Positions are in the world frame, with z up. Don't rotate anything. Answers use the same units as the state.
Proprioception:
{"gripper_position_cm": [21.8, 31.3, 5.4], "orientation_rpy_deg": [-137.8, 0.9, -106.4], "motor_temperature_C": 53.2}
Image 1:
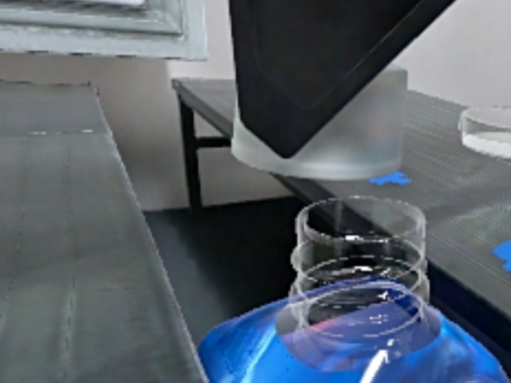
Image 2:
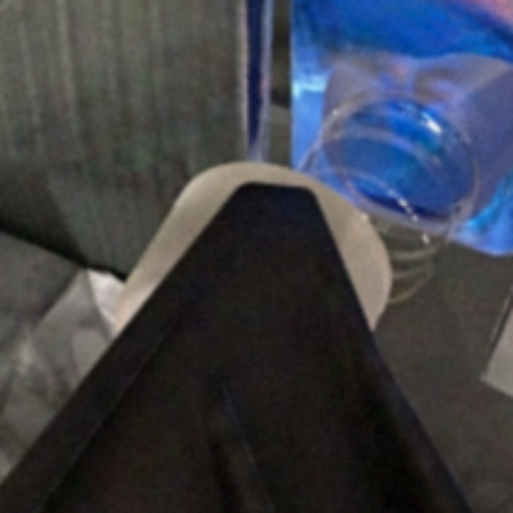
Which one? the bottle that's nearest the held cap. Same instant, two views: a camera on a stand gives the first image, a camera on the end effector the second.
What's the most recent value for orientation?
[-137.8, 0.9, -106.4]
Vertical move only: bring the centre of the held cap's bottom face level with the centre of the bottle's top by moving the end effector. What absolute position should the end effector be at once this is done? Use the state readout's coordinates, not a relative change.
[21.8, 31.3, 3.9]
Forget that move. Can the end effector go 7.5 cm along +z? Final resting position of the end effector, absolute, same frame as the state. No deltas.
[21.8, 31.3, 12.9]
